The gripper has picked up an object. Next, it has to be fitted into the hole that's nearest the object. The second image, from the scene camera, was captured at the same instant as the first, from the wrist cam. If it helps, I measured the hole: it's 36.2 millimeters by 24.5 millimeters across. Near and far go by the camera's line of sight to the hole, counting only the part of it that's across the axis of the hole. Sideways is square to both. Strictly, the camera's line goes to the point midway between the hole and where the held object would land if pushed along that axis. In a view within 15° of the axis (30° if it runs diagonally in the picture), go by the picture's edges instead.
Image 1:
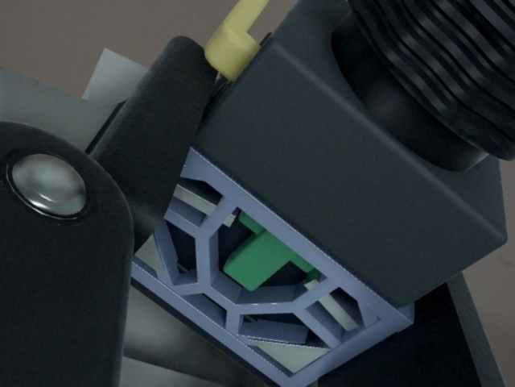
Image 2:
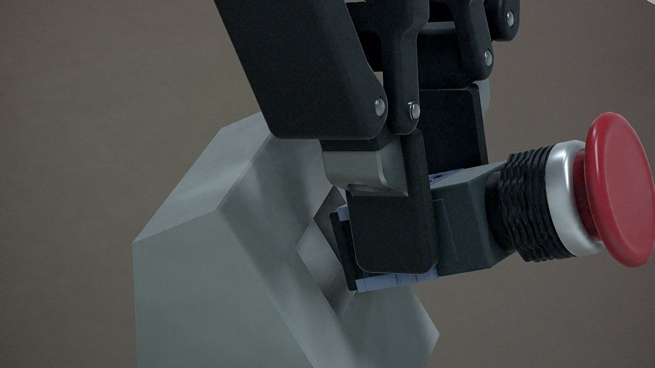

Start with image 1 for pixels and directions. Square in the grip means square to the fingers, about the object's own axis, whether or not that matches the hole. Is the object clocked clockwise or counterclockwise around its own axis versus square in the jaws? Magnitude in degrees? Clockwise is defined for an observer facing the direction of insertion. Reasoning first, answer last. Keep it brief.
Across its leading end, its midline runs from (117, 205) to (298, 341)
Square in the fingers, that would run from (111, 214) to (300, 330)
So it's rolled about 7° clockwise
=> clockwise, 7°
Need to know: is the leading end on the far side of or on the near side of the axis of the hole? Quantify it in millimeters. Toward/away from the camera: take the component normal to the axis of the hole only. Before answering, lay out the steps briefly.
Image 1: leading end at (210, 275), hole at (185, 298)
Image 2: leading end at (366, 238), hole at (337, 250)
Let g be the gap along the axis, d the offset away from image 1's camera, and s the offset downward in image 1
s ≈ 0.0 mm
In image 1 it looks 5.0 mm out along the axis: 0.54 g + 0.84 d = 5.0
In image 2 it looks 8.7 mm out along the axis: 0.88 g - 0.09 d - 0.47 s = 8.7
Solving: g = 9.8 mm, d = -0.4 mm
=> near side, 0.4 mm
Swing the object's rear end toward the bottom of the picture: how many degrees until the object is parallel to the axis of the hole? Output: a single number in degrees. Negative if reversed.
0
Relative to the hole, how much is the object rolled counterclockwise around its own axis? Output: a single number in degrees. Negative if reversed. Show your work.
Across its leading end, its midline runs from (117, 205) to (298, 341)
Matched to the hole, that would run from (104, 231) to (301, 313)
So it's rolled about 18° clockwise
=> -18
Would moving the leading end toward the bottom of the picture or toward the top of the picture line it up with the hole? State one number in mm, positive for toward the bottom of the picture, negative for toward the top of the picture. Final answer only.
0.0
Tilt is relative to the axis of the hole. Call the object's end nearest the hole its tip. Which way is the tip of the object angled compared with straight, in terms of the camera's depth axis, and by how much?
Toward the camera, 9°
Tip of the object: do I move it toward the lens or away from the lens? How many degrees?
Away from the lens, 9°
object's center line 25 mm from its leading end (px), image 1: (313, 179)
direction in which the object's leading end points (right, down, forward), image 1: [-0.57, 0.57, 0.59]
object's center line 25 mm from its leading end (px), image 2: (447, 223)
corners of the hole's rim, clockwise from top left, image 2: (334, 183), (376, 252), (340, 321), (294, 248)
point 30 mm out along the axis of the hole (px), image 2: (429, 216)
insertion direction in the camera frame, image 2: [-0.82, 0.32, 0.47]
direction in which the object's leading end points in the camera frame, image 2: [-0.85, 0.18, 0.49]
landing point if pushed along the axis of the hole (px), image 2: (336, 249)
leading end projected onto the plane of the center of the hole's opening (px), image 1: (184, 300)
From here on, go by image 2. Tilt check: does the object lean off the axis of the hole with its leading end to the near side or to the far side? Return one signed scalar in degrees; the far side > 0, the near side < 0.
1
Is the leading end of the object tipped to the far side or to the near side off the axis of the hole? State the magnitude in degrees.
far side, 1°
